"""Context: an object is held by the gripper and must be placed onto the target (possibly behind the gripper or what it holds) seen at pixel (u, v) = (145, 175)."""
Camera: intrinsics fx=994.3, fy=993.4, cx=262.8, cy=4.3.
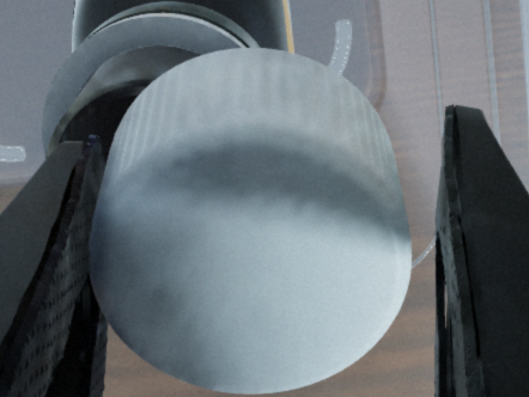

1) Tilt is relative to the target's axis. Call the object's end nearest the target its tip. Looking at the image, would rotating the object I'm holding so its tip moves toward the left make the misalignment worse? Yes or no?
Yes
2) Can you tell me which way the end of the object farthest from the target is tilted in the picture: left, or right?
Right
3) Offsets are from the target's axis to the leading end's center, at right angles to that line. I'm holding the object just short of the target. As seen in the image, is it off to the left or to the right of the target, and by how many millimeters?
To the right, 11.1 mm
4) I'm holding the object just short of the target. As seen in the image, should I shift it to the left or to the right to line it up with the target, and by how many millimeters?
To the left, 11.1 mm
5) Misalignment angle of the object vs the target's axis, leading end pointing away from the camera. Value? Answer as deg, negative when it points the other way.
-12
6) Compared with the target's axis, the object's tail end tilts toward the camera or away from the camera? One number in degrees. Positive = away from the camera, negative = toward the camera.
12
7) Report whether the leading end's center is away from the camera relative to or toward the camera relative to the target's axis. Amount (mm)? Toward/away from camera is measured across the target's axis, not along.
toward, 4.1 mm
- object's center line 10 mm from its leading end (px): [250, 232]
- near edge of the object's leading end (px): [288, 50]
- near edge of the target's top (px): [167, 78]
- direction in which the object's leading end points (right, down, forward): [0.00, -0.38, 0.93]
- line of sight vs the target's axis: 21 degrees
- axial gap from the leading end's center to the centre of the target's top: 4.0 mm
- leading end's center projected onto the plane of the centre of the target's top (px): [252, 164]
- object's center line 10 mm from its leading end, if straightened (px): [248, 212]
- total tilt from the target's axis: 12 degrees
